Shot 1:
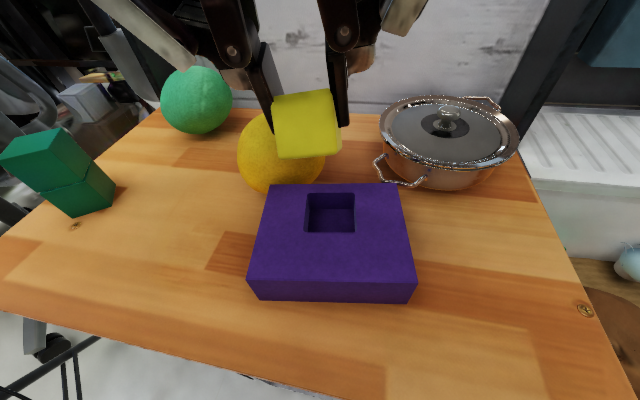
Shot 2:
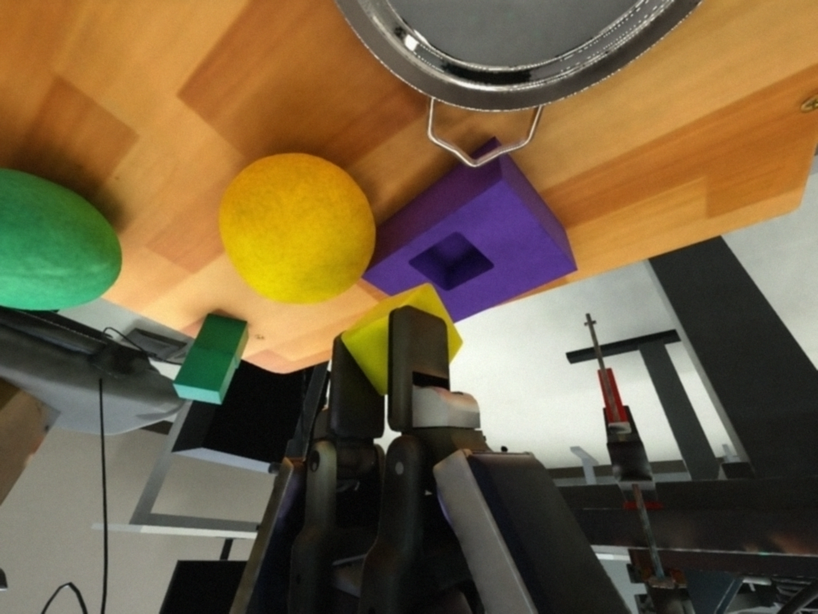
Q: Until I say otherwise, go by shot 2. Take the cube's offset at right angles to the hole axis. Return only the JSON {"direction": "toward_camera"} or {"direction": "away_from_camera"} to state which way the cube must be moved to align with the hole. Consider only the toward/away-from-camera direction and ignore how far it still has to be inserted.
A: {"direction": "away_from_camera"}
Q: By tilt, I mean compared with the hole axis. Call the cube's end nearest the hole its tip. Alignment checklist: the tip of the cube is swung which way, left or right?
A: right
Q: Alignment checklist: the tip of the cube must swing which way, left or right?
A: left
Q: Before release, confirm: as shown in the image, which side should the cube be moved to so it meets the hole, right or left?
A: Right
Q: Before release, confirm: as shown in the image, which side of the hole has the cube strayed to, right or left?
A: Left
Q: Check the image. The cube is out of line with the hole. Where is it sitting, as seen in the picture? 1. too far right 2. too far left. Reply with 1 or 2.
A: 2
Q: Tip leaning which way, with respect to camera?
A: Away from the camera.
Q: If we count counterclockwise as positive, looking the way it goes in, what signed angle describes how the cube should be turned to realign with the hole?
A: 4°
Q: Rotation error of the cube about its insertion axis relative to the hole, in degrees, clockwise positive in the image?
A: +4
